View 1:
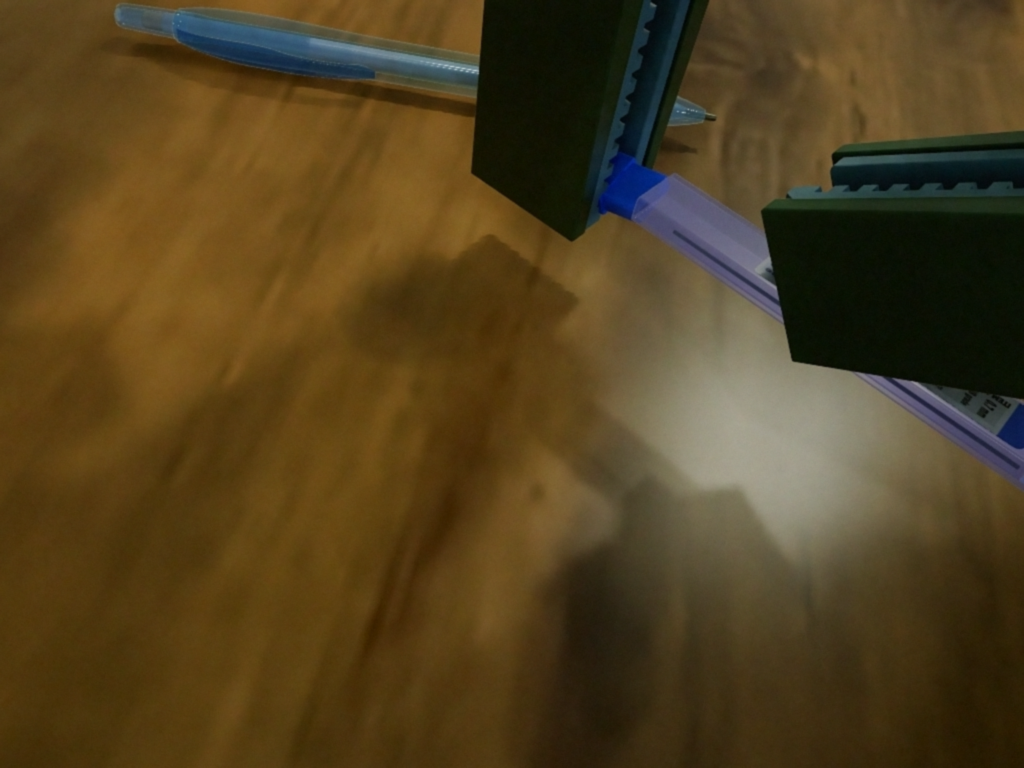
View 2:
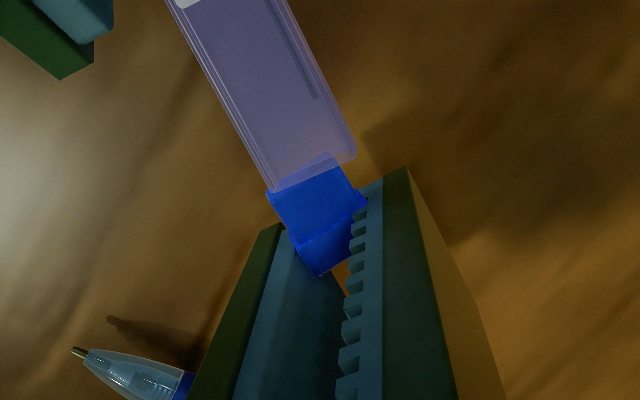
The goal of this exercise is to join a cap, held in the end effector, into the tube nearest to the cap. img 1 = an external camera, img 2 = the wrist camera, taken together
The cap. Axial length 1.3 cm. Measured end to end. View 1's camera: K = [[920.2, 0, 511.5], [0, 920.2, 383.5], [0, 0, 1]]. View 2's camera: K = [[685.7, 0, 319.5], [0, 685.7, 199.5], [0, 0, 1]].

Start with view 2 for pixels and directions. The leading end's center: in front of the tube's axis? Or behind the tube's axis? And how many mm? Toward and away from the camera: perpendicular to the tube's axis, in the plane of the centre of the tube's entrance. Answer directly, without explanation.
3.8 mm behind

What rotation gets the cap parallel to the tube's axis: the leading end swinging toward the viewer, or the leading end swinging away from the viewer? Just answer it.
away

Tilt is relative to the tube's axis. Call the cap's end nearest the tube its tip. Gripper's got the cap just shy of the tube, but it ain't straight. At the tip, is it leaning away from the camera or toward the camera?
Toward

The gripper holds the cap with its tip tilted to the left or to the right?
The tip is tilted to the left.

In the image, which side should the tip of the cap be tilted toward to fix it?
Right

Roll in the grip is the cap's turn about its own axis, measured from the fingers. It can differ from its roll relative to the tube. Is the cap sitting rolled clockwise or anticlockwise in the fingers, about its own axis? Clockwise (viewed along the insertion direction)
clockwise

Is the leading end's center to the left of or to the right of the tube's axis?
left

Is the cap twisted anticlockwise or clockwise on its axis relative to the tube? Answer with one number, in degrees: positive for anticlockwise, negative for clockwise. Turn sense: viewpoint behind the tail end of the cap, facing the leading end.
-18

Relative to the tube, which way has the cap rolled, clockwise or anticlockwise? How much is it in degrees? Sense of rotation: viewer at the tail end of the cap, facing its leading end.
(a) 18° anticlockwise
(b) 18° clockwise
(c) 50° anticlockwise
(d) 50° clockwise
b
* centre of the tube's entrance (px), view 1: (652, 195)
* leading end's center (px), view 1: (654, 200)
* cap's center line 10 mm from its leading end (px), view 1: (606, 181)
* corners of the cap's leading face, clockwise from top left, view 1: (668, 174), (671, 189), (639, 226), (636, 211)
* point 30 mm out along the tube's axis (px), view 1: (518, 105)
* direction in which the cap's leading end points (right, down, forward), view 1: [0.75, 0.43, -0.51]
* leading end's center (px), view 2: (298, 175)
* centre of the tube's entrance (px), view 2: (314, 169)
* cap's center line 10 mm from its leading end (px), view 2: (336, 233)
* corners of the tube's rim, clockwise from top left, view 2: (280, 179), (353, 147), (352, 158), (275, 191)
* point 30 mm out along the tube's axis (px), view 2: (419, 370)
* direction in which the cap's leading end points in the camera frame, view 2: [-0.46, -0.71, -0.53]
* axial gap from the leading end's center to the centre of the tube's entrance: 0.9 mm
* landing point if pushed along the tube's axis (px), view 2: (295, 169)
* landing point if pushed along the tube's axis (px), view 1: (658, 203)

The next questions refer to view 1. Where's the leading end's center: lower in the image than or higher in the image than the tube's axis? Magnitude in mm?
0.5 mm lower
